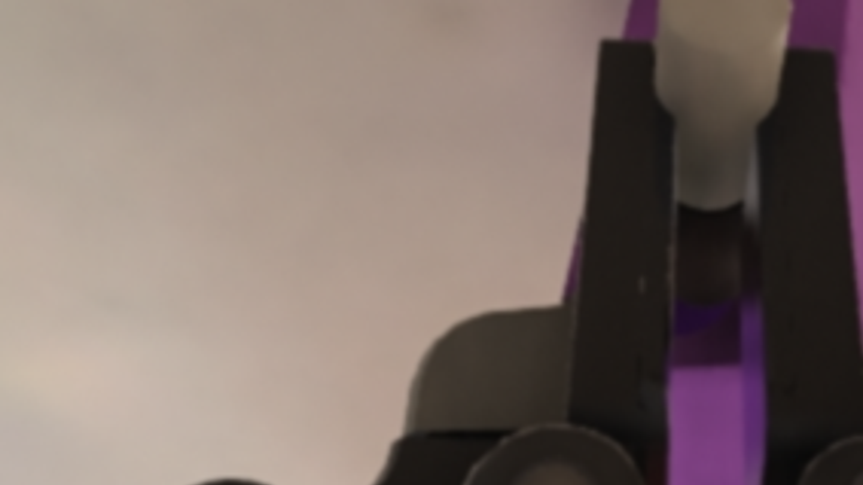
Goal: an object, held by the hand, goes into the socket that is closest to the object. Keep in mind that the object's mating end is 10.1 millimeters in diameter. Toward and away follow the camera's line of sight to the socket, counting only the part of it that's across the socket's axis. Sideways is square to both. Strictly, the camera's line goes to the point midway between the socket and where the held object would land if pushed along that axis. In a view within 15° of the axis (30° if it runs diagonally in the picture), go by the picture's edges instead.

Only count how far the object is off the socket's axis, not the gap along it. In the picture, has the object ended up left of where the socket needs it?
No
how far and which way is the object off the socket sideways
2.8 mm right
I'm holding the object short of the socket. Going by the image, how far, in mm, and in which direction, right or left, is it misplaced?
2.8 mm, right
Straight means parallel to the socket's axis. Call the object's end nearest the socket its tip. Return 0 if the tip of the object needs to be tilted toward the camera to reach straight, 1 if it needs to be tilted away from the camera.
0
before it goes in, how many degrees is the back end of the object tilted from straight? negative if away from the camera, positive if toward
+19°
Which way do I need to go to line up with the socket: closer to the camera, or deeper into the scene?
Deeper into the scene.
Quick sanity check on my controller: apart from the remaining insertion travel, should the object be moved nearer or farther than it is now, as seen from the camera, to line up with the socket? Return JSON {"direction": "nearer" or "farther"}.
{"direction": "farther"}
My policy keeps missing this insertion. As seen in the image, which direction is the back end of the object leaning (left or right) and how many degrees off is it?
Right, 14 degrees
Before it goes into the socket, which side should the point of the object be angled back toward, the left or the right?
It should be angled back toward the right.
